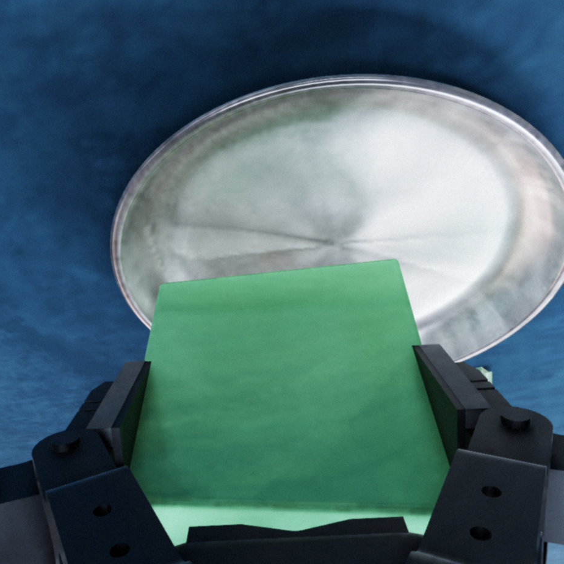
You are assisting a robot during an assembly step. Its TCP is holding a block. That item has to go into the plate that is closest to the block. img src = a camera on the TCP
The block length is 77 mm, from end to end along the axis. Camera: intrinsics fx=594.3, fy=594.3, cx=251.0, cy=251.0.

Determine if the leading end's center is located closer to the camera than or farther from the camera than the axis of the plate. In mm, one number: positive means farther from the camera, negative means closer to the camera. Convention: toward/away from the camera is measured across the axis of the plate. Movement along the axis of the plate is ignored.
18.3
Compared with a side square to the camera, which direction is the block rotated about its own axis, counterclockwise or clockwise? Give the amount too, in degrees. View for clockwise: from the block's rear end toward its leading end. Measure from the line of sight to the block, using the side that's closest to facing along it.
clockwise, 1.3 degrees
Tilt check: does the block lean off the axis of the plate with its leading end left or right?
left
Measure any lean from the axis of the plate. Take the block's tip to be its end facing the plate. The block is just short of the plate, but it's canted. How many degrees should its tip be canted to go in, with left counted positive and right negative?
-4.3°
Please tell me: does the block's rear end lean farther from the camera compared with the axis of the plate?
no
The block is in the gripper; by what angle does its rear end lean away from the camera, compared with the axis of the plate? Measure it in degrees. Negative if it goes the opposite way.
-14.3
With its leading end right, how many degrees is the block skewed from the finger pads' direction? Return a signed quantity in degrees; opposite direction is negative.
-1.6
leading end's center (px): [283, 345]
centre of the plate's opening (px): [336, 275]
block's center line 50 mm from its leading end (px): [299, 480]
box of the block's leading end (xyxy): [156, 256, 397, 419]
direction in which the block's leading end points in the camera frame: [-0.04, -0.55, 0.84]
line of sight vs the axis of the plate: 50.6 degrees
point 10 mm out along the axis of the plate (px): [339, 301]
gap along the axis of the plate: 12.4 mm
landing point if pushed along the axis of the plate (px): [282, 313]
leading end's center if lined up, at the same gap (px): [339, 308]
